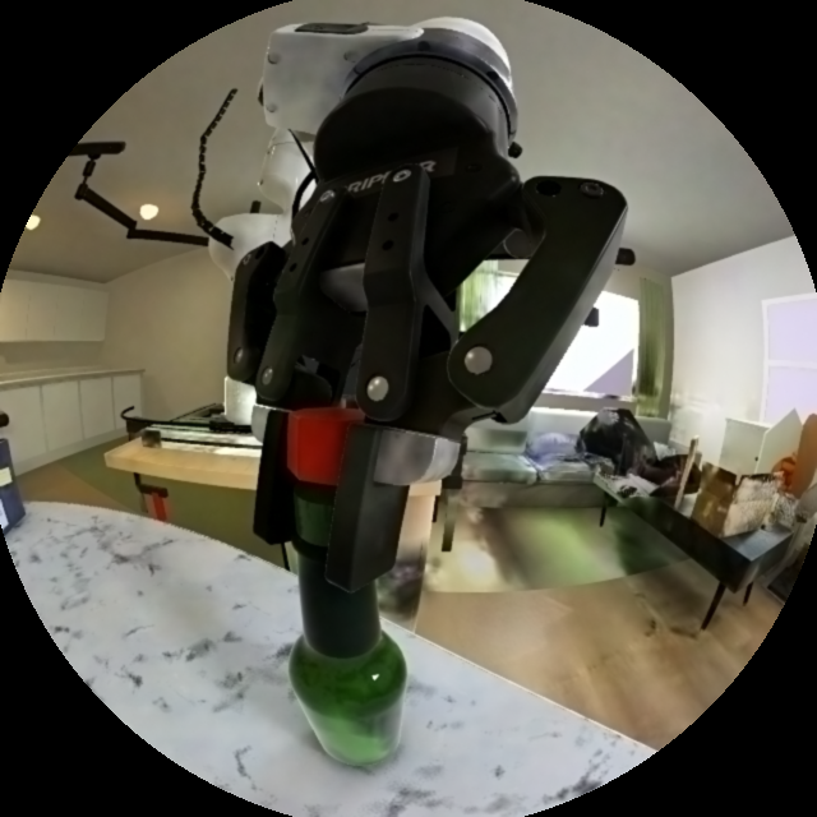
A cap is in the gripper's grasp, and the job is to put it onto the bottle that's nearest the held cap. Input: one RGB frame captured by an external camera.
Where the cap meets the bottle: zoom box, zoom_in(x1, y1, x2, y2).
zoom_in(260, 400, 410, 550)
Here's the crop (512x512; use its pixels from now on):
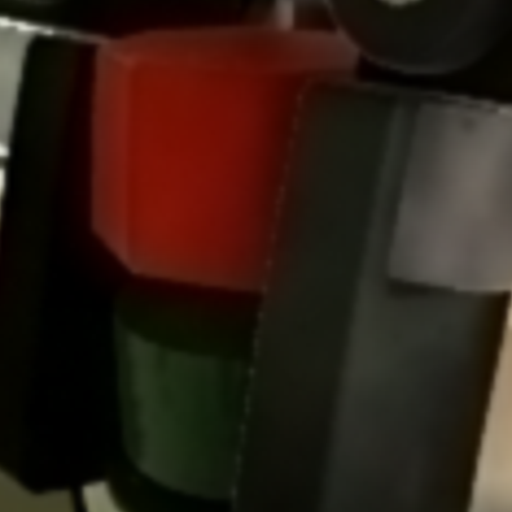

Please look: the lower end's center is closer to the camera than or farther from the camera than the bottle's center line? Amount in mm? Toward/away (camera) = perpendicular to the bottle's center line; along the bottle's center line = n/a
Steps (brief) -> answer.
Lower end at (254, 232), bottle at (244, 300)
Gap along the axis ≈ 4.8 mm
Pushed straight on, it lands at (255, 289)
Its miss has a component of 10.3 px farther from the camera
Scale that way ≈ 5.08 px/mm
Offset = 10.3 / 5.08 = 2.0 mm
Final answer: 2.0 mm farther

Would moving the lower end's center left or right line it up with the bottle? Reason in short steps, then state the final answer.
Lower end at (254, 232), bottle at (244, 300)
Gap along the axis ≈ 4.8 mm
Pushed straight on, it lands at (255, 289)
Its miss has a component of 11.0 px right
Scale that way ≈ 12.99 px/mm
Offset = 11.0 / 12.99 = 0.8 mm
Final answer: Left
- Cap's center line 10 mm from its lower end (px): (255, 105)
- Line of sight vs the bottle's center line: 66°
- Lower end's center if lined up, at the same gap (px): (243, 241)
